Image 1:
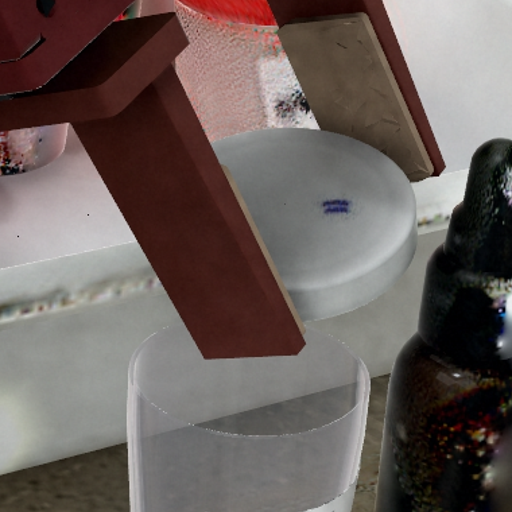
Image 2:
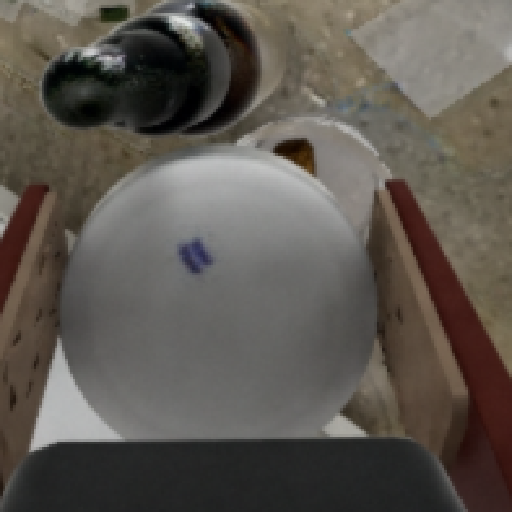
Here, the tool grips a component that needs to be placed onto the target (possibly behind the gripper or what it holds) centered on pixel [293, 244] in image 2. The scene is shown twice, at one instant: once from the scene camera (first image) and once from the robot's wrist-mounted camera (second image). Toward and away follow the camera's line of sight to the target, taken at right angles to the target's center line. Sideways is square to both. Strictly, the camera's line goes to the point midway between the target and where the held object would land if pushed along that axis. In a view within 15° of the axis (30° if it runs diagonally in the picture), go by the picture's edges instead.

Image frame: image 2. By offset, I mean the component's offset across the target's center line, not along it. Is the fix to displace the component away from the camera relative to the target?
No

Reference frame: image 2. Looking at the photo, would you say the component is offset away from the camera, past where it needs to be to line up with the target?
Yes

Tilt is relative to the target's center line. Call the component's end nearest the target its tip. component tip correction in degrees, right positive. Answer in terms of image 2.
12

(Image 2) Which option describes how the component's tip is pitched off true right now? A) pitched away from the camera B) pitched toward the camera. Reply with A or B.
A

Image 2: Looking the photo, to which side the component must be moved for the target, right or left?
Right
